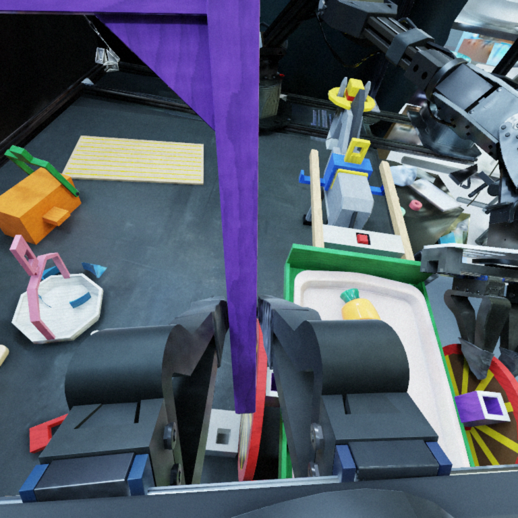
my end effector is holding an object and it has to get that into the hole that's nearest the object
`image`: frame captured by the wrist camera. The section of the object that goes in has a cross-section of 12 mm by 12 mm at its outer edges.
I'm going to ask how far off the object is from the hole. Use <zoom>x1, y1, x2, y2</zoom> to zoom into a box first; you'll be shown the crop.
<zoom>170, 350, 310, 490</zoom>
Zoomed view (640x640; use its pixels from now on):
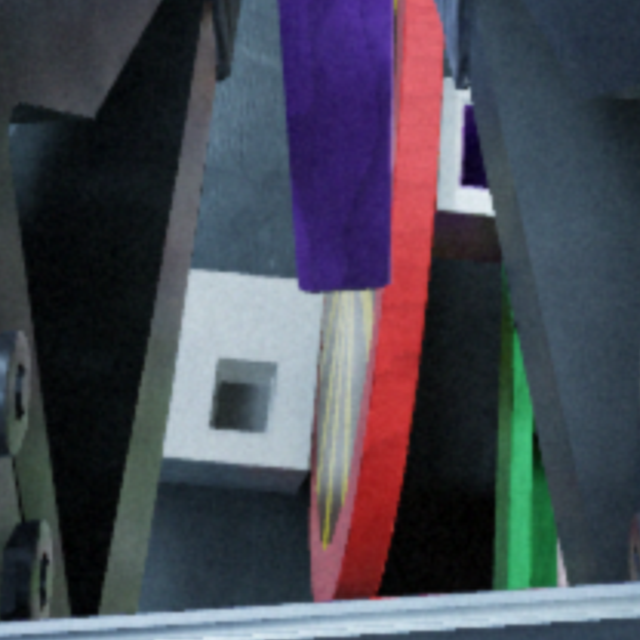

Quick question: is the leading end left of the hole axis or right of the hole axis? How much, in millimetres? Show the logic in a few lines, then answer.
Leading end at [343, 257], hole at [244, 395]
Gap along the axis ≈ 136.2 mm
Pushed straight in, it lands at [274, 426]
Its miss has a component of 32.5 px right
Scale that way ≈ 4.76 px/mm
Offset = 32.5 / 4.76 = 6.8 mm
Answer: right, 6.8 mm

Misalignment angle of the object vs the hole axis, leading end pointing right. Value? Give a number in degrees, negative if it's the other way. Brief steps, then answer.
Leading end at [343, 257]
50 mm back along its center line: [336, 30]
If it were straight, that would be at [393, 136]
The difference has a component of 56.8 px left
At about 9.09 px/mm, that's 56.8 / 9.09 = 6.2 mm
Its top leans asin(6.2 / 50) = 7° that way, so its leading end points right
Answer: 7

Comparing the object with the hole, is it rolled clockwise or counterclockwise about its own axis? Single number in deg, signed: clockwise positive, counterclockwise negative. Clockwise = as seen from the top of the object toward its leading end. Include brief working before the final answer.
Across its leading end, its midline runs from [305, 260] to [381, 255]
Matched to the hole, that would run from [306, 256] to [381, 259]
So it's rolled about 6° counterclockwise
Answer: -6

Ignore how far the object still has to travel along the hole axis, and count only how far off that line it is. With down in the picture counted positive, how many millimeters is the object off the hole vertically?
5.5 mm

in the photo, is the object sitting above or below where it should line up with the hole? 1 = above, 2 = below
2

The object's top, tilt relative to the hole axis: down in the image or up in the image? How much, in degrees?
up, 14 deg
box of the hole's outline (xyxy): [208, 357, 278, 434]
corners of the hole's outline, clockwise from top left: [217, 357], [278, 362], [271, 434], [208, 428]
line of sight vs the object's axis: 27 deg
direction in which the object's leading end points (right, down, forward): [-0.01, 0.80, 0.60]
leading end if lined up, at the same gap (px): [294, 211]
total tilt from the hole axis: 16 deg
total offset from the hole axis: 8.8 mm
